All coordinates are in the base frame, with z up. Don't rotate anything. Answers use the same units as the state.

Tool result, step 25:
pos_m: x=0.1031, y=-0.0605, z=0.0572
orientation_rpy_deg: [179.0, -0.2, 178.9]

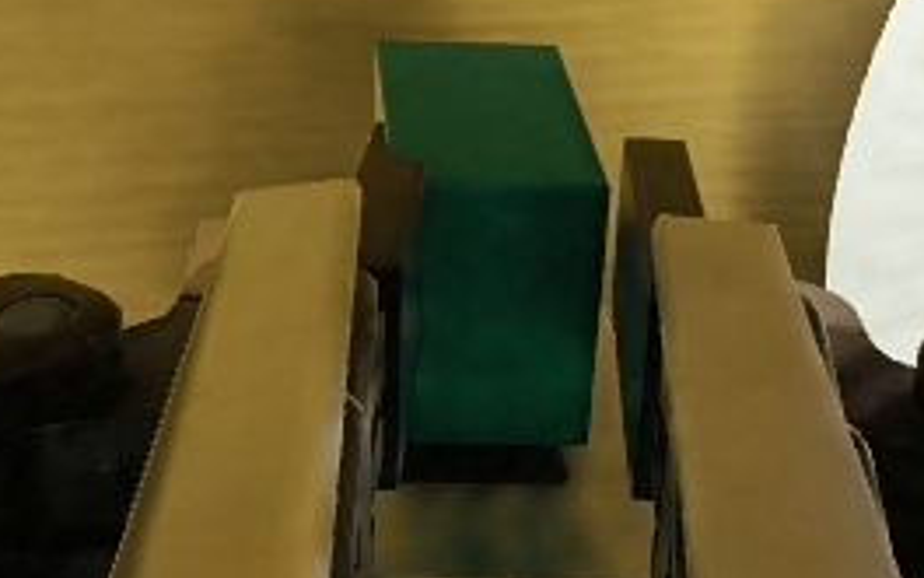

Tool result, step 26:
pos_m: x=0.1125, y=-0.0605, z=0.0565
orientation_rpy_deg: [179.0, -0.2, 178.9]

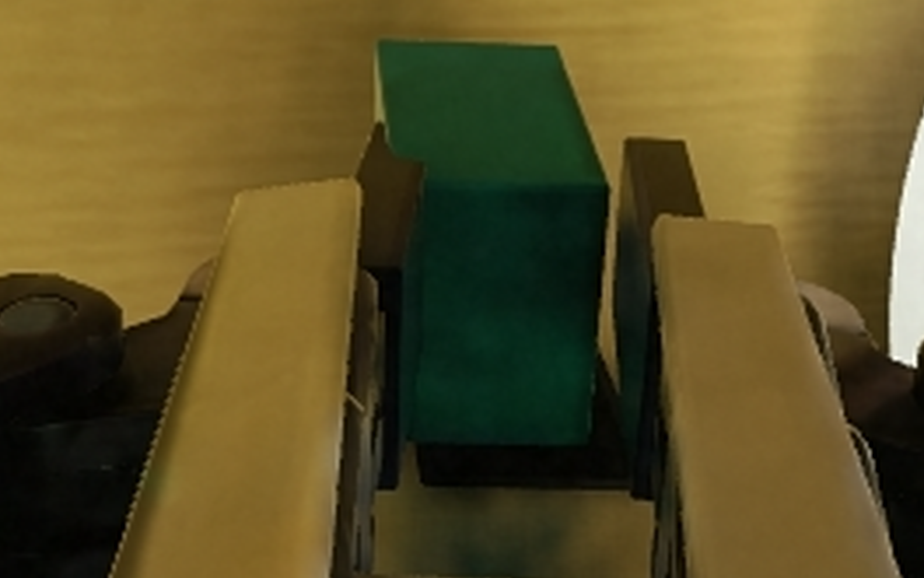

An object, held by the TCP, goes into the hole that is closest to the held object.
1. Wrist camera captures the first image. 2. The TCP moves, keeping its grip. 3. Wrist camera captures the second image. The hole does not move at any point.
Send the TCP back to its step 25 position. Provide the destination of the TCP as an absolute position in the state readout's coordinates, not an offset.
x=0.1031, y=-0.0605, z=0.0572
